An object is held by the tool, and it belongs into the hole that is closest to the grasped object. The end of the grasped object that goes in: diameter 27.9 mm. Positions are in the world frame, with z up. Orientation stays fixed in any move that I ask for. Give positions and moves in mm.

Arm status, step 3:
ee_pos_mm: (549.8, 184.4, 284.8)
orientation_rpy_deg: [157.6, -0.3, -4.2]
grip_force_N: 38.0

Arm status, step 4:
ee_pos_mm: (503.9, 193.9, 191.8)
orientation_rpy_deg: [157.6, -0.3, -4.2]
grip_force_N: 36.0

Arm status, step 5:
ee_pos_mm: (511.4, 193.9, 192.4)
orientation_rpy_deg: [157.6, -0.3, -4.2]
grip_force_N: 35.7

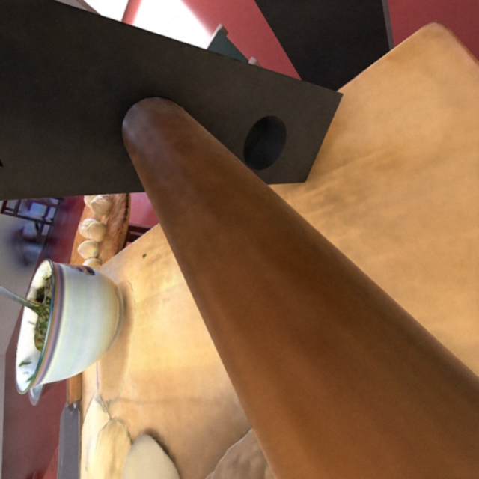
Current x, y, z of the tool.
(511.4, 193.9, 192.4)
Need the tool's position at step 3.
(549.8, 184.4, 284.8)
